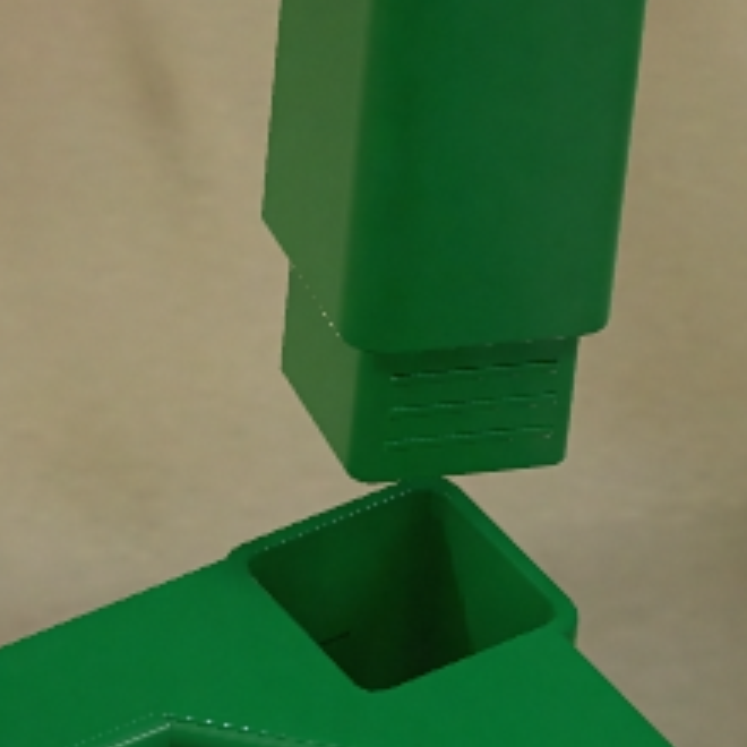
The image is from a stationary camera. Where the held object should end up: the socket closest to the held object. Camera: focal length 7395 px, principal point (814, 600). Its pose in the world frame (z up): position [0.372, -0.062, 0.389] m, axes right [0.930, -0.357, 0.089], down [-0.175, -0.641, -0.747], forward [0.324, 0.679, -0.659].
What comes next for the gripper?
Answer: Tilt the held object's back end 10 degrees nearer to the camera, pivoting on its leading end. Turn it 15 degrees anticlockwise, as seen from its back end. Shift the held object 0.8 mm to the left and 4.1 mm nearer to the camera. Then slide it straight in.

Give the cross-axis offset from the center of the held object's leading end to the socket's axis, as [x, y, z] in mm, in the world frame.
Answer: [-2.3, -3.6, 0.0]

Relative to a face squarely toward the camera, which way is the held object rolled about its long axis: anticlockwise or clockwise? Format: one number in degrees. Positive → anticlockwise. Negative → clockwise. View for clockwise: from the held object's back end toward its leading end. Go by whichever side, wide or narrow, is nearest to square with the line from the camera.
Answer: 22

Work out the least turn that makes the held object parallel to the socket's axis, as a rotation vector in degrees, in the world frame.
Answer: [9, -5, 0]

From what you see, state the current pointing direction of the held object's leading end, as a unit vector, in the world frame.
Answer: [-0.09, -0.15, -0.98]

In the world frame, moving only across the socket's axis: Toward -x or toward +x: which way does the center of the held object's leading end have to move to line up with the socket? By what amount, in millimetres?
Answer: -x, 2.3 mm
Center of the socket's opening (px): (401, 587)
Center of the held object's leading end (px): (425, 418)
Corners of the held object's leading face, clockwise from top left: (279, 371), (494, 351), (572, 465), (353, 487)
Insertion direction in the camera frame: [-0.09, 0.75, 0.66]
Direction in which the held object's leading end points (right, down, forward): [-0.12, 0.85, 0.52]
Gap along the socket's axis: 11.7 mm
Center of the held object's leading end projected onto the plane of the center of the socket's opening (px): (416, 548)
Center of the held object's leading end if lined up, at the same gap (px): (410, 457)
